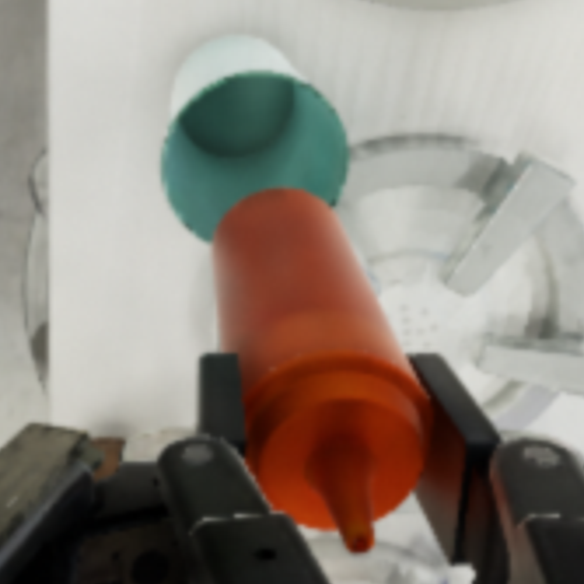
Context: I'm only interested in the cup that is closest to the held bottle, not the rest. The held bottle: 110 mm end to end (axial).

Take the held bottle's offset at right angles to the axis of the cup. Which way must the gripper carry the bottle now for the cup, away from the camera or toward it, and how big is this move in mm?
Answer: Toward the camera, 19.6 mm.
